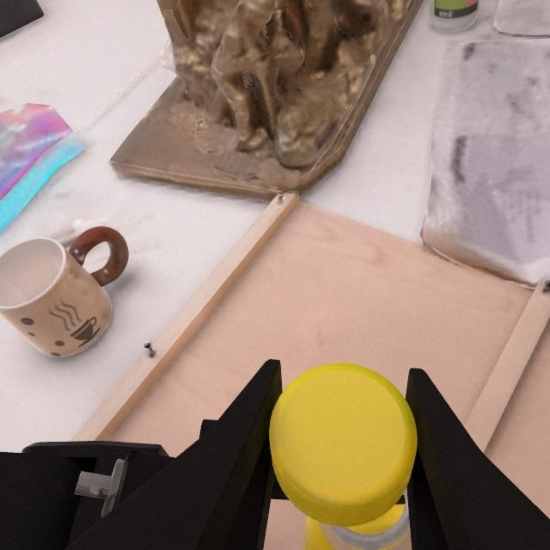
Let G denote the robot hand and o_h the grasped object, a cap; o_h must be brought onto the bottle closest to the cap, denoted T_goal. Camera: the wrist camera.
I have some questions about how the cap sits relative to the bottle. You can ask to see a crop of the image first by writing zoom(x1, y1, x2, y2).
zoom(210, 280, 480, 550)
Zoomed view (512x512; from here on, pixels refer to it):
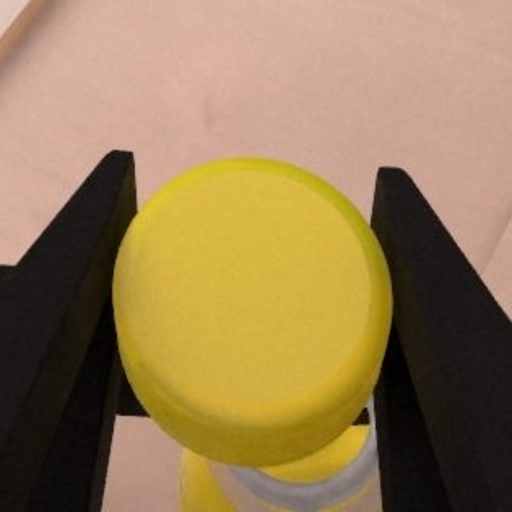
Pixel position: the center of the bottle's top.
(295, 401)
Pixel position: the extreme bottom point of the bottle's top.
(304, 497)
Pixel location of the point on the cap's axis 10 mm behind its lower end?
(249, 302)
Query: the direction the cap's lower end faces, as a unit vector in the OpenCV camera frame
[0.09, 0.56, 0.83]
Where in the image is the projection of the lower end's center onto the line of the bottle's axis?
(275, 328)
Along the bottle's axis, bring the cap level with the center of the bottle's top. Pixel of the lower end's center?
(273, 400)
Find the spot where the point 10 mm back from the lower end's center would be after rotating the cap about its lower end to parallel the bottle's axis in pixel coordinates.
(238, 300)
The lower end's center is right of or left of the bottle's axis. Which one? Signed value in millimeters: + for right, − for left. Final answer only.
-3
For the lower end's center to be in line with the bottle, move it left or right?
right
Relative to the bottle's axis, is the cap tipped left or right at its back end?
right
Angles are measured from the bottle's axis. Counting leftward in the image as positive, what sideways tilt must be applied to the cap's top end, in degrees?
7°
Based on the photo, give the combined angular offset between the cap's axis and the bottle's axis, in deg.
7
